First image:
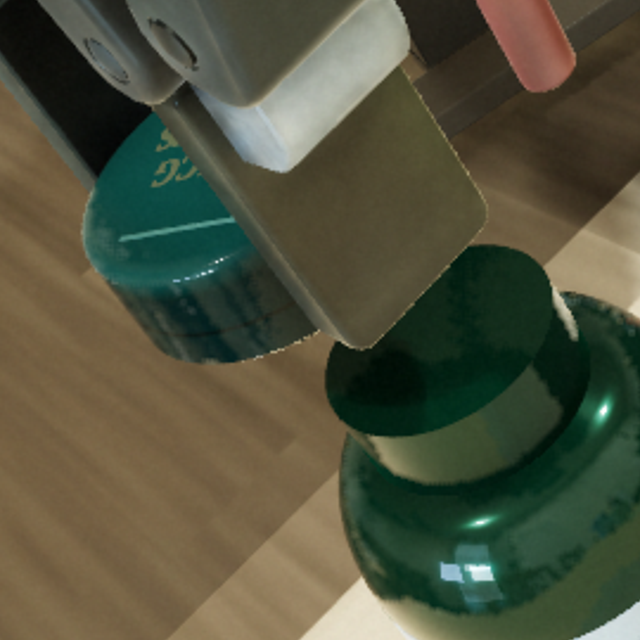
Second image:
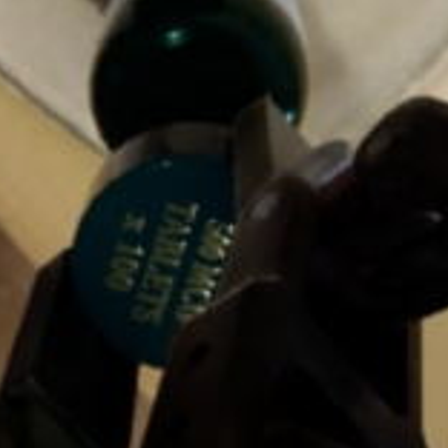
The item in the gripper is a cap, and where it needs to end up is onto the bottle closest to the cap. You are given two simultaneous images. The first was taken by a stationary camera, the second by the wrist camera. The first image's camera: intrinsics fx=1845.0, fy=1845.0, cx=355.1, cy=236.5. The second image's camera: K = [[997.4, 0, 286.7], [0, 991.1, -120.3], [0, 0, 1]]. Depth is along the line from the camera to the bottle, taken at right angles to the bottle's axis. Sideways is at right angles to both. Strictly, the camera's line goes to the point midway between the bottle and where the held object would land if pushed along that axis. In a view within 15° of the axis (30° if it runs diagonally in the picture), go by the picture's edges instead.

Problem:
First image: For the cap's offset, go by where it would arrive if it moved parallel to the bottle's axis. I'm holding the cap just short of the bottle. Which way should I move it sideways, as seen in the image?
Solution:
Right.

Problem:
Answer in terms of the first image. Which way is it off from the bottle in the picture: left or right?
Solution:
Left

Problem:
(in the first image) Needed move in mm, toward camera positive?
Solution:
3.4 mm

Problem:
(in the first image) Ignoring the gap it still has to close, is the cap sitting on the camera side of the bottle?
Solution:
No
